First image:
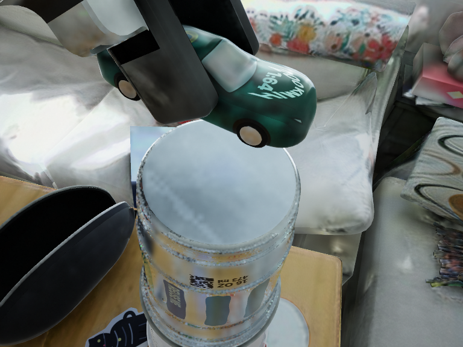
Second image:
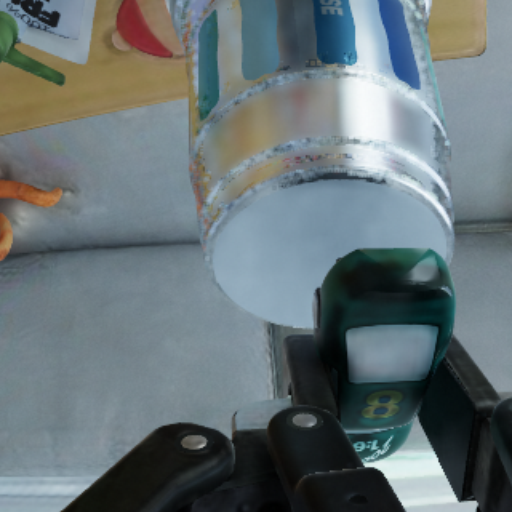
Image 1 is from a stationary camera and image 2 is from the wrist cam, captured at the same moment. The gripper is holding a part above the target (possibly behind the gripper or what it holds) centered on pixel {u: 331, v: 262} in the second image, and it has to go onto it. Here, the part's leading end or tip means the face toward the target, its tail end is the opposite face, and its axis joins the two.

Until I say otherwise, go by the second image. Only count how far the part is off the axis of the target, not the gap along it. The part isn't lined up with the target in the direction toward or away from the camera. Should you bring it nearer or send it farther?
Farther
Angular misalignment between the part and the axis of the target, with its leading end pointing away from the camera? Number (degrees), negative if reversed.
1
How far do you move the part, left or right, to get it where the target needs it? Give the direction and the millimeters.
6 mm left
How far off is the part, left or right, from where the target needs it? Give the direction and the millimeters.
6 mm right
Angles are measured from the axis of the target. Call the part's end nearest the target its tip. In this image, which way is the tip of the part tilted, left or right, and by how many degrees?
Left, 2 degrees
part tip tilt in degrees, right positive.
-2
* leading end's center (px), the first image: (205, 97)
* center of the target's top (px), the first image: (220, 173)
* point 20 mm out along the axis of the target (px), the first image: (222, 139)
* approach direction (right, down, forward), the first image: [-0.07, 0.60, 0.80]
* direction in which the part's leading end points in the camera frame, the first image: [-0.06, 0.62, 0.78]
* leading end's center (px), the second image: (364, 348)
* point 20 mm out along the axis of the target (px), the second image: (337, 326)
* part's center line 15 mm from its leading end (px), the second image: (372, 406)
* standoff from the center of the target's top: 32 mm
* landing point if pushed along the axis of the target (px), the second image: (350, 239)
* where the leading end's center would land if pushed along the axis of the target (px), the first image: (204, 158)
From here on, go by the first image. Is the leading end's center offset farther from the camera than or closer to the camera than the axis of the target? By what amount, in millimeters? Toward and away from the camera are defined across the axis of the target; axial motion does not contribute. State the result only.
farther, 7 mm
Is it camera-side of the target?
No.
